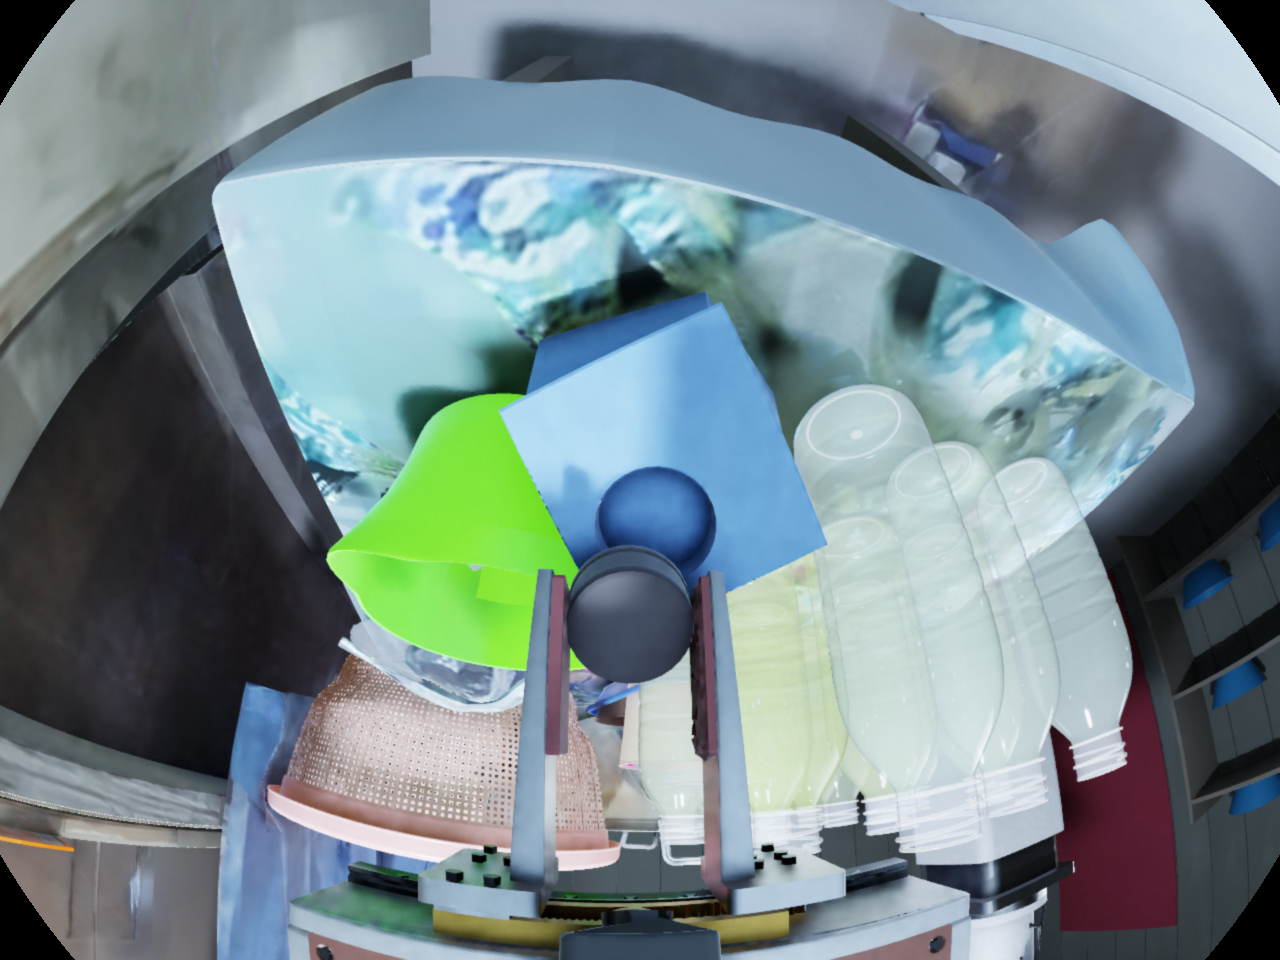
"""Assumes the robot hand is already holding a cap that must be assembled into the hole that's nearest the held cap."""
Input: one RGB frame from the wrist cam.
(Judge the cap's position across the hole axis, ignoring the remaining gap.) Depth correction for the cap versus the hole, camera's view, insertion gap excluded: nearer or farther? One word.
nearer

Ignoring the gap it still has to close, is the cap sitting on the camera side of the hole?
No

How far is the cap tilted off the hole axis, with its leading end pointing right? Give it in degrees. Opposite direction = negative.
-3

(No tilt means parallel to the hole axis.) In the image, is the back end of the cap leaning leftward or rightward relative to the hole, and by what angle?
Rightward, 3°
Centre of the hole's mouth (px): [655, 527]
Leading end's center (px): [628, 601]
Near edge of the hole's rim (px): [658, 466]
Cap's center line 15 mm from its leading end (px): [629, 622]
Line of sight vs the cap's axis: 22 deg
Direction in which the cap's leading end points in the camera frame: [-0.04, -0.14, 0.99]

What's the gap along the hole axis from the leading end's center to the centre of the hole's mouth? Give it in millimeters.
Unclear when looking along the axis: probably 0 to 11 mm. A look from the side would help.
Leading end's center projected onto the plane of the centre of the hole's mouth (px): [629, 595]
